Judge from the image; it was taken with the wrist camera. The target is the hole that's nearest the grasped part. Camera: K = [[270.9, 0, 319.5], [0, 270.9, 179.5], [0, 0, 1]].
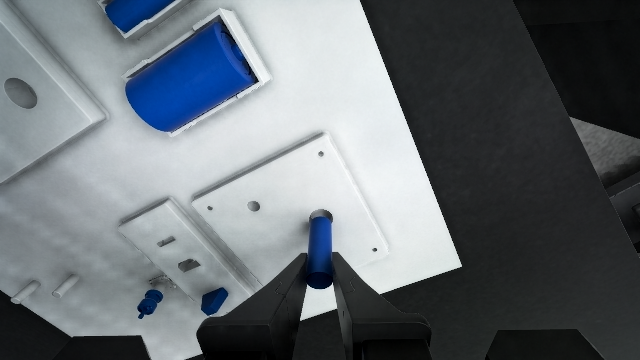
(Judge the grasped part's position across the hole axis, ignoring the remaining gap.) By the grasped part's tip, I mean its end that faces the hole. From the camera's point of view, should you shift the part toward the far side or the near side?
The near side

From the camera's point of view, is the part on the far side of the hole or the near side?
The far side

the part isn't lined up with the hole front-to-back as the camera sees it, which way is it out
back, away from the camera

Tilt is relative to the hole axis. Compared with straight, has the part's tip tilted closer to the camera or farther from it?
Closer to the camera.

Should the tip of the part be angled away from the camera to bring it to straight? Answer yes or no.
yes

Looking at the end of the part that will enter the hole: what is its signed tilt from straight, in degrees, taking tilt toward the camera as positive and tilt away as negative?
5.4°
